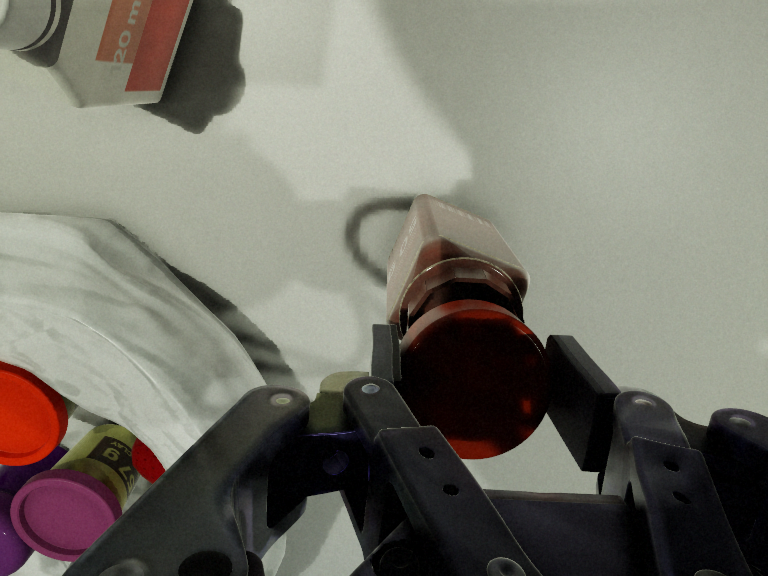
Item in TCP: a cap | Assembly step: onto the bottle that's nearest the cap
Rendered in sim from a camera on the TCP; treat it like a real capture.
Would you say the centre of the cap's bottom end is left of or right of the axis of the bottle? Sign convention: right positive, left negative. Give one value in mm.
-2.7
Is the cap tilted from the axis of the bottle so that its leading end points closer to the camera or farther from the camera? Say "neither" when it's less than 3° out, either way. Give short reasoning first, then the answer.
Leading end at [466, 371]
10 mm back along its center line: [473, 381]
If it were straight, that would be at [471, 388]
The difference has a component of 5.8 px closer to the camera
At about 3.11 px/mm, that's 5.8 / 3.11 = 1.9 mm
Its tail end leans asin(1.9 / 10) = 11° that way, so its leading end points farther from the camera
Answer: Farther
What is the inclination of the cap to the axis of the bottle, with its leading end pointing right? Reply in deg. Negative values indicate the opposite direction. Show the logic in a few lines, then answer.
Leading end at [466, 371]
10 mm back along its center line: [473, 381]
If it were straight, that would be at [471, 388]
The difference has a component of 3.4 px right
At about 3.57 px/mm, that's 3.4 / 3.57 = 1.0 mm
Its tail end leans asin(1.0 / 10) = 6° that way, so its leading end points left
Answer: -6
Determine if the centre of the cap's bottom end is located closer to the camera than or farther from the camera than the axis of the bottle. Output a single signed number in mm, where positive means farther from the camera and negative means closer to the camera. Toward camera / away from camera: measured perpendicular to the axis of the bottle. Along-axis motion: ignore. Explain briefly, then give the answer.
Leading end at [466, 371], bottle at [465, 332]
Gap along the axis ≈ 15.2 mm
Pushed straight on, it lands at [461, 348]
Its miss has a component of 14.4 px farther from the camera
Scale that way ≈ 2.79 px/mm
Offset = 14.4 / 2.79 = 5.2 mm
Answer: 5.2
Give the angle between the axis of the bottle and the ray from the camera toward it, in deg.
26
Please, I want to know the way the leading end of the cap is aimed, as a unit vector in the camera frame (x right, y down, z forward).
[-0.02, -0.14, 0.99]
